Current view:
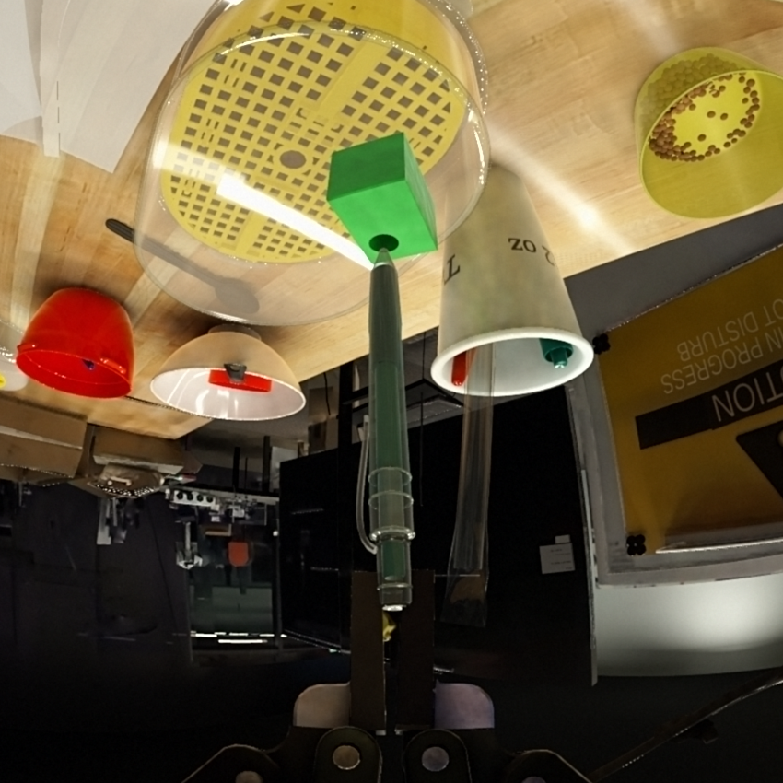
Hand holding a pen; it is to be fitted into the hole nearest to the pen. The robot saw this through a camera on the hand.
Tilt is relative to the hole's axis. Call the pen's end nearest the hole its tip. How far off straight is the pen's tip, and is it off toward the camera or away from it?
21°, away from the camera
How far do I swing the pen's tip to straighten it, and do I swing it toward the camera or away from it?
21°, toward the camera
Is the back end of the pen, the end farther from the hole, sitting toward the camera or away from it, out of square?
Toward the camera
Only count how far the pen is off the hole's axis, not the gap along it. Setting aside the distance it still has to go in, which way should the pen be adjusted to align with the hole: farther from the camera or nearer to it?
Farther
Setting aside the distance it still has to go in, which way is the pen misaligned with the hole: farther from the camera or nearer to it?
Nearer
